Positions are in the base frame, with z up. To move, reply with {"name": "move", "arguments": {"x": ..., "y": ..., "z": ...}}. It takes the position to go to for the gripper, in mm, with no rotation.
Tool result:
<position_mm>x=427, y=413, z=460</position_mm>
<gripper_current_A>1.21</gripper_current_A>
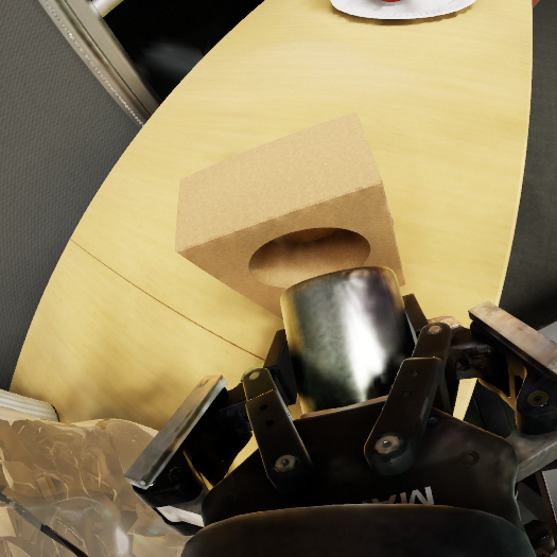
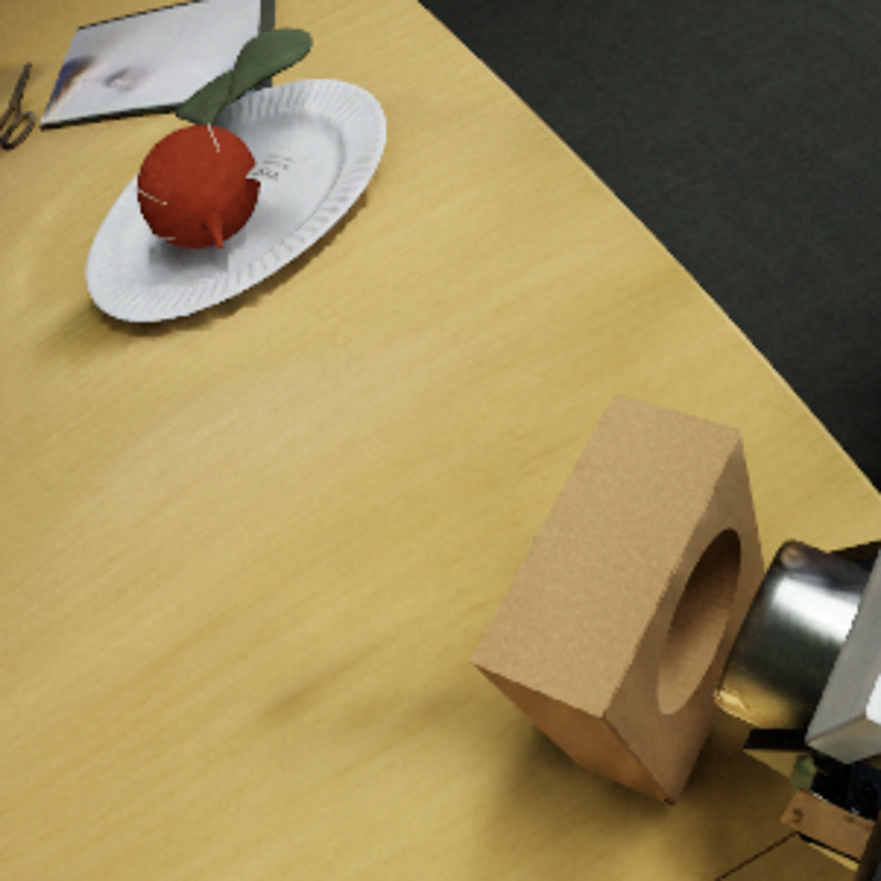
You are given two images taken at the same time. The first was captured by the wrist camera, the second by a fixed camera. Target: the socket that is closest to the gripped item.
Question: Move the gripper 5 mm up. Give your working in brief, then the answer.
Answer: Now at x=427, y=413, z=460
Move by x=0, y=0, z=5
x: 427 + 0 = 427
y: 413 + 0 = 413
z: 460 + 5 = 465
Answer: {"name": "move", "arguments": {"x": 427, "y": 413, "z": 465}}
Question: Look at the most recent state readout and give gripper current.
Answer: 1.21 A
